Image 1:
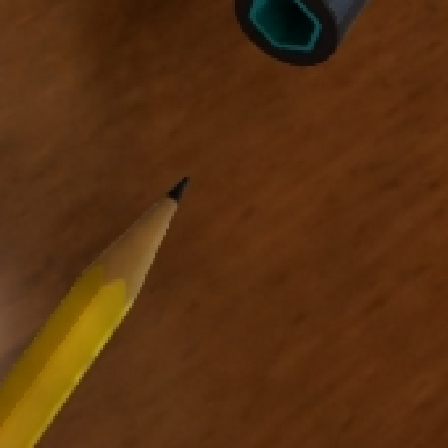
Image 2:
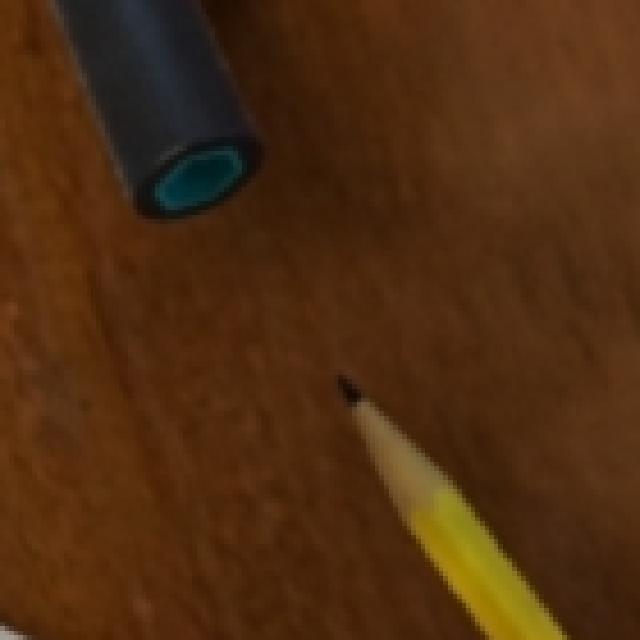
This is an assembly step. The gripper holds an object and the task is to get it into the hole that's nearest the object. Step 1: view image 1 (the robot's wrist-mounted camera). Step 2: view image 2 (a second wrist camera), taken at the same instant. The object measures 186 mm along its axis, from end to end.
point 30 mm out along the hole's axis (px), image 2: (299,394)
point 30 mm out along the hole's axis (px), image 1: (186,155)
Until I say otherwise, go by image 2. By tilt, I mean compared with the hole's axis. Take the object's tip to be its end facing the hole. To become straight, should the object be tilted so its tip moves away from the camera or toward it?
It should be tilted so its tip moves away from the camera.
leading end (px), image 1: (188,176)
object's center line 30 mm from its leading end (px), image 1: (56,360)
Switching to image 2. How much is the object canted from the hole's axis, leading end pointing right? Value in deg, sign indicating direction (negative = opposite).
-8
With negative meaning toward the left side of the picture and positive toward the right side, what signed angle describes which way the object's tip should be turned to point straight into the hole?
+8°
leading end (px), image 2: (337,373)
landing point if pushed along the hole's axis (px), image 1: (282,45)
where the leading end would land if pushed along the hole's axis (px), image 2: (238,166)
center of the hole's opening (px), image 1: (284,21)
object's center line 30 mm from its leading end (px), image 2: (489,587)
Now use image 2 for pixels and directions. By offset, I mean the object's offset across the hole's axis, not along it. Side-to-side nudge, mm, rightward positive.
-4.9 mm
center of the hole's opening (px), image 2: (199,179)
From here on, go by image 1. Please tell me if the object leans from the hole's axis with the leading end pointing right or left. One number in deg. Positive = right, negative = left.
0
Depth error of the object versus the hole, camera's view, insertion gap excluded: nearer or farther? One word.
farther
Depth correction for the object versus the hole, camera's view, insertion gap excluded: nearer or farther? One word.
nearer
